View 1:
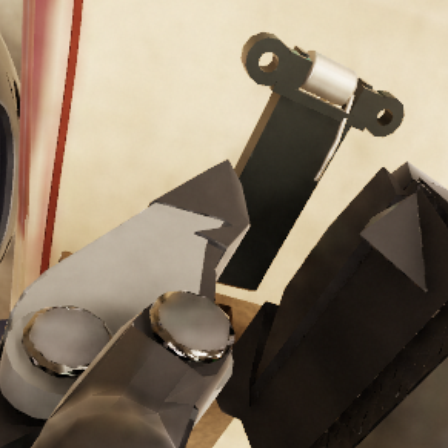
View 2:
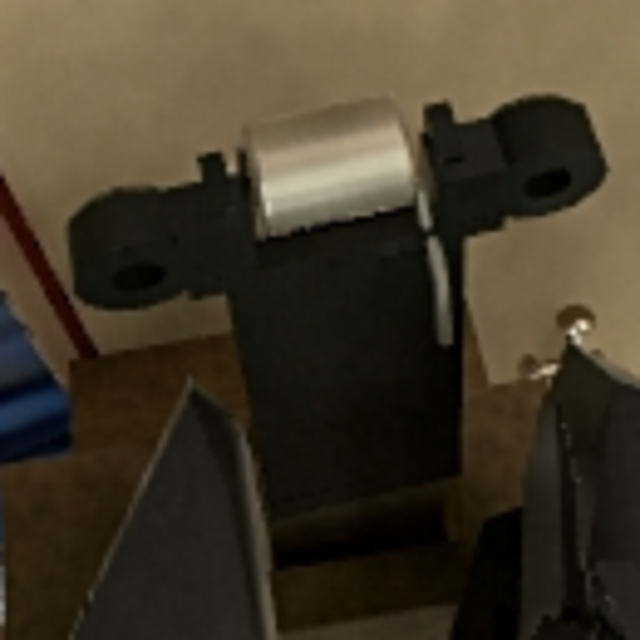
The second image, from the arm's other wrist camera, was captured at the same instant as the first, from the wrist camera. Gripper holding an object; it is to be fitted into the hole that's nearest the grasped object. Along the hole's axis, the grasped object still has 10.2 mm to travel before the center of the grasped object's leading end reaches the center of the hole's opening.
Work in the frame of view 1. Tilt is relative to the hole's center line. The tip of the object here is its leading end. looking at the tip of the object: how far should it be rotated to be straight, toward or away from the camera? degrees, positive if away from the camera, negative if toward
+5°

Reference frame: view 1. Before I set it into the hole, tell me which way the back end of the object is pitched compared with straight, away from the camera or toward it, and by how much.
Away from the camera by 5°

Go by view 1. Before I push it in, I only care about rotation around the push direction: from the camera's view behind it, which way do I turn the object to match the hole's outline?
Clockwise

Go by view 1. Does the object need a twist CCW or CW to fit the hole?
It needs a 5° twist CW.

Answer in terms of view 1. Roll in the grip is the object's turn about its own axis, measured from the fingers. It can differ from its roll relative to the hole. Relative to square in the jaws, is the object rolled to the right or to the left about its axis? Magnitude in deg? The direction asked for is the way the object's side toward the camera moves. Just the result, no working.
Right, 10 degrees
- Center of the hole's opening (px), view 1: (197, 311)
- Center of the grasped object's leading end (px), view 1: (218, 279)
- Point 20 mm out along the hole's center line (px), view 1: (236, 243)
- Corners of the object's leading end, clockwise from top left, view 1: (182, 261), (245, 277), (252, 296), (187, 281)
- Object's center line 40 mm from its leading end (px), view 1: (309, 107)
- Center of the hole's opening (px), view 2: (357, 500)
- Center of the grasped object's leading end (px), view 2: (358, 463)
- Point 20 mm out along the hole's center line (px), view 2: (350, 424)
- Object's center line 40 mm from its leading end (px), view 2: (333, 208)
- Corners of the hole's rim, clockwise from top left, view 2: (249, 464), (448, 431), (468, 537), (263, 572)
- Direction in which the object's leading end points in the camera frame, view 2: [0.03, 0.61, 0.79]
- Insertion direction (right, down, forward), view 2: [0.02, 0.53, 0.85]
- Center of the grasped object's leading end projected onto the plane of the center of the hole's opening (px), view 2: (361, 500)
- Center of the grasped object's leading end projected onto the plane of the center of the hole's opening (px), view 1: (199, 311)
